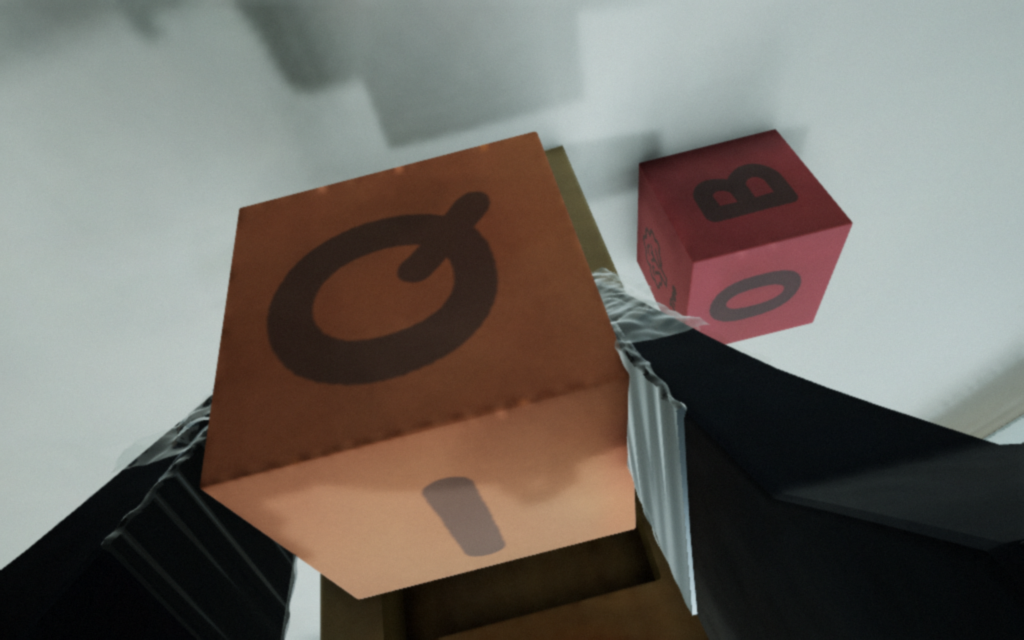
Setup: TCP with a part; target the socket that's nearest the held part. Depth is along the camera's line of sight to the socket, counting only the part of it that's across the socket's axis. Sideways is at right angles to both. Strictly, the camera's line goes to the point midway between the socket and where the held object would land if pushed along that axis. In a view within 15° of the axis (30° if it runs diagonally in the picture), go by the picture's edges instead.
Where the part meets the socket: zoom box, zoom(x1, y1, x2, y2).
zoom(250, 100, 790, 640)
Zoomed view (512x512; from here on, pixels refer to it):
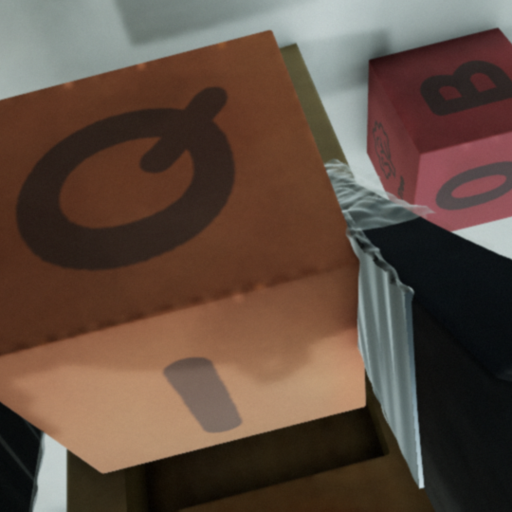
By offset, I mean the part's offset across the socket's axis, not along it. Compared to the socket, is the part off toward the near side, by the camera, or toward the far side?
Toward the far side, 3 mm.
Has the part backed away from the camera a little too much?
Yes
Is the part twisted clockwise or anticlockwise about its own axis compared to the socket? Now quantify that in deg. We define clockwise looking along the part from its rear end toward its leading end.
0°
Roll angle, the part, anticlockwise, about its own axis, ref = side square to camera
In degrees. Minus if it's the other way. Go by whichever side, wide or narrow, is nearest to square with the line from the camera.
-13
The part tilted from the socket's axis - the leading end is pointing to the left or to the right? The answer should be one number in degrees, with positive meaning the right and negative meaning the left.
-1
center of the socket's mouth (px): [234, 364]
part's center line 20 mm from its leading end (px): [189, 273]
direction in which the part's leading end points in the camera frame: [0.17, 0.61, 0.77]
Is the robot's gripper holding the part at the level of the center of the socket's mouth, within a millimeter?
no
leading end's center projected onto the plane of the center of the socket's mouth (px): [229, 355]
